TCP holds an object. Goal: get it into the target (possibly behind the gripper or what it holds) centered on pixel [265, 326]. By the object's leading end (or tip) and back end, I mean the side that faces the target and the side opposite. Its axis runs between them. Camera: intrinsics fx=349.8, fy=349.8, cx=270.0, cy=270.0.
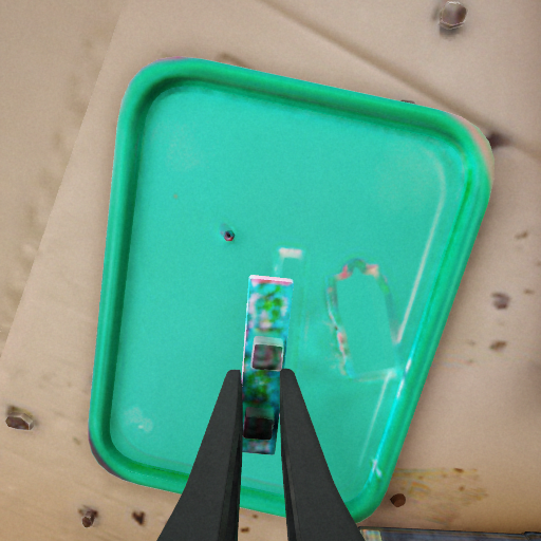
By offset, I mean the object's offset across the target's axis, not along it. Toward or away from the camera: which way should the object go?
Away from the camera
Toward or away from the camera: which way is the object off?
Toward the camera
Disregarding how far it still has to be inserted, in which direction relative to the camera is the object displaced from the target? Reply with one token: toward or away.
toward
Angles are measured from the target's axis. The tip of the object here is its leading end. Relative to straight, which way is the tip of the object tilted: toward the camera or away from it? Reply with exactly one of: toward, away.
toward
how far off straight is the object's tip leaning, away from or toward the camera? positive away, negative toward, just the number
-4°
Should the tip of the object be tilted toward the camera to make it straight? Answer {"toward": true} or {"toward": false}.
{"toward": false}
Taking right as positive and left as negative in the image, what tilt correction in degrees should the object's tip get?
5°
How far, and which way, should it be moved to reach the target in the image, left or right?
2 mm left
